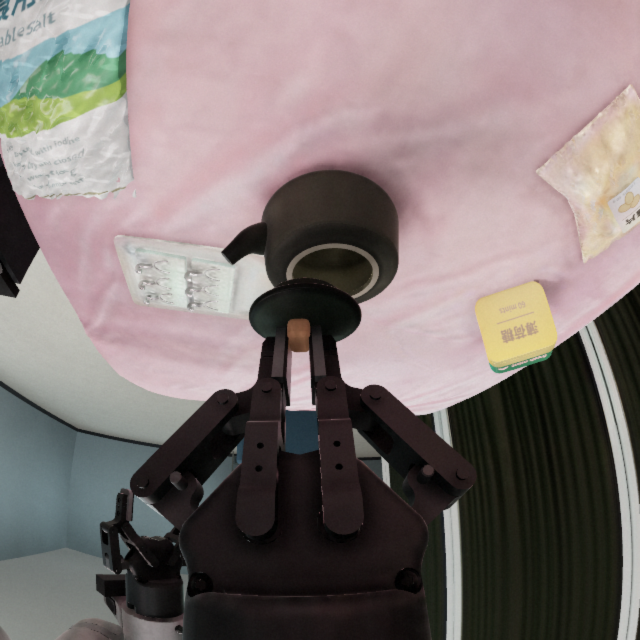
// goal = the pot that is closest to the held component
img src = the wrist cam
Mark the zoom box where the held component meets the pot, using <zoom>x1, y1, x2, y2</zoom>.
<zoom>200, 170, 430, 400</zoom>
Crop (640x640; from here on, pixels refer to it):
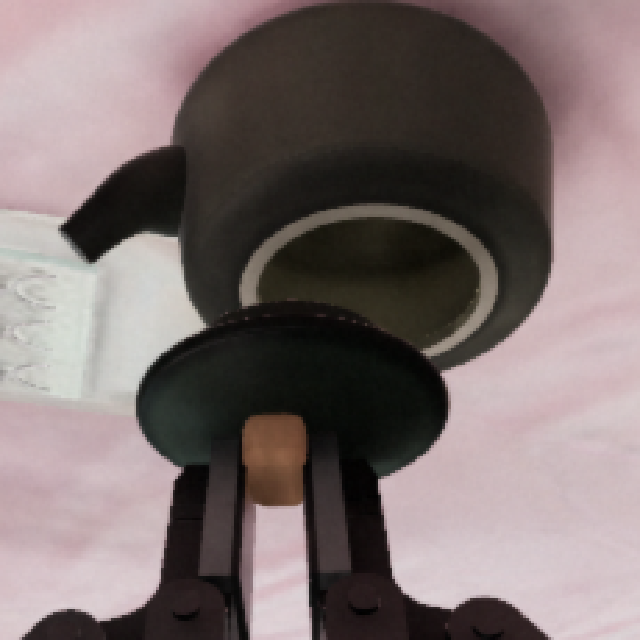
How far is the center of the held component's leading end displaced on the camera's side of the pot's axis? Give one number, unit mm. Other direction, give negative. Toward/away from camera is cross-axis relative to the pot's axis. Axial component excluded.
10
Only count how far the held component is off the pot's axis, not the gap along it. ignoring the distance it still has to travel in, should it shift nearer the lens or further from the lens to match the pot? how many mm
further from the lens, 10 mm
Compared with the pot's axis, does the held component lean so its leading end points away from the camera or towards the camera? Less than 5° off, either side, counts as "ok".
ok
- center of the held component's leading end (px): (292, 366)
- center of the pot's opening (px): (369, 296)
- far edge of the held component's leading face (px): (297, 422)
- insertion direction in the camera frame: [-0.02, -0.85, 0.52]
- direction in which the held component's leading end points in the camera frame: [-0.03, -0.85, 0.53]
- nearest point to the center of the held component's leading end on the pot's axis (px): (375, 391)
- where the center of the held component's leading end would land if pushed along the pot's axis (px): (293, 269)
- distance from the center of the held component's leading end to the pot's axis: 19 mm
